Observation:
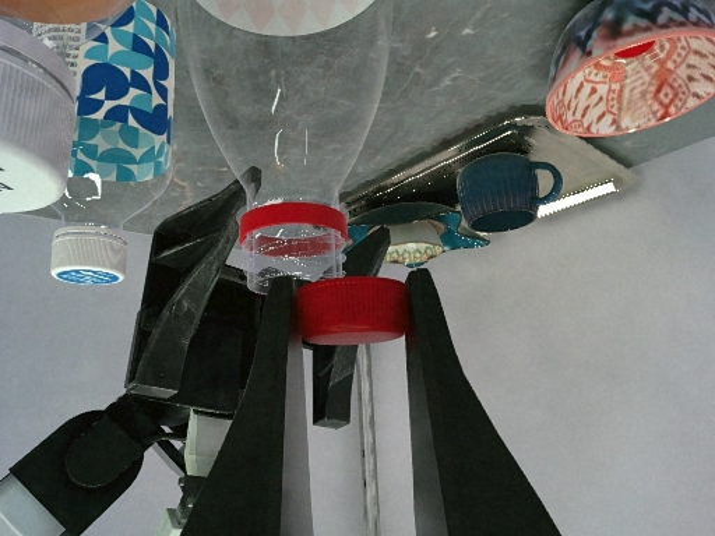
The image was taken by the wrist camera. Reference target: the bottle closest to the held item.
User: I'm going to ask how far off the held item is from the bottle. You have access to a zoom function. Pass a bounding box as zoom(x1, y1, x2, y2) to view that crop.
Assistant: zoom(90, 180, 420, 510)
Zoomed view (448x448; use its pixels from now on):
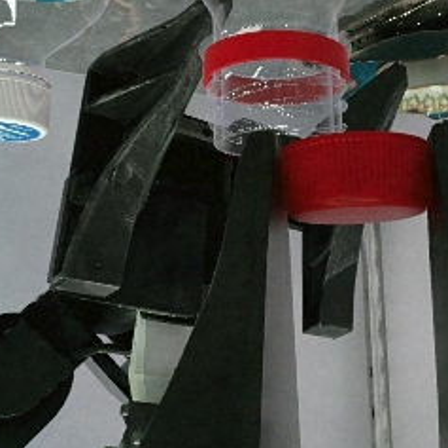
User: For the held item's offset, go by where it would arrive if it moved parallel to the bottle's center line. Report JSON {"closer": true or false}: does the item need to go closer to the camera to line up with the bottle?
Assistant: {"closer": true}
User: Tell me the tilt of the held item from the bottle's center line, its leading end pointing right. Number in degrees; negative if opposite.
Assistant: 0.6
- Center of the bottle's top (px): (278, 143)
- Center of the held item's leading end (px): (355, 149)
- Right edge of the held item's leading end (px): (429, 147)
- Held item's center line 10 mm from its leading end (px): (358, 201)
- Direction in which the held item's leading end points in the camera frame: [-0.05, -0.96, 0.27]
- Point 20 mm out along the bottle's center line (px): (281, 251)
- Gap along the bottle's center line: 1.1 mm
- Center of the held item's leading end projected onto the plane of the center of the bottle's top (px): (355, 144)
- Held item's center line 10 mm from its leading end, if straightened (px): (358, 201)
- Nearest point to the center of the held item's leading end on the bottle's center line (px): (279, 149)
